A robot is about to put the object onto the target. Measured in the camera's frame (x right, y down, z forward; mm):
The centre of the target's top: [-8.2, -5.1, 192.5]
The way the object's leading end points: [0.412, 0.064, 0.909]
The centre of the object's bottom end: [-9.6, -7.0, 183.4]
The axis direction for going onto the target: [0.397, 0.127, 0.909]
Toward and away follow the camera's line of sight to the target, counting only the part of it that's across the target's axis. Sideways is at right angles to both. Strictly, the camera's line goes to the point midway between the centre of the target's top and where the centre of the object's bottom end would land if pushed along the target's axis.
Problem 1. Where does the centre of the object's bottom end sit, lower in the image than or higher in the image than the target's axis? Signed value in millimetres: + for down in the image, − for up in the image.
-1.5
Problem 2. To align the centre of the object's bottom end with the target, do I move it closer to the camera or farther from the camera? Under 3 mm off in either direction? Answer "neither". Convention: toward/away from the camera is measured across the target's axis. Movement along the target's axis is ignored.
neither
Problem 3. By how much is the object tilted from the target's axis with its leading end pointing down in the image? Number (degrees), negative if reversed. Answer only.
-3.7
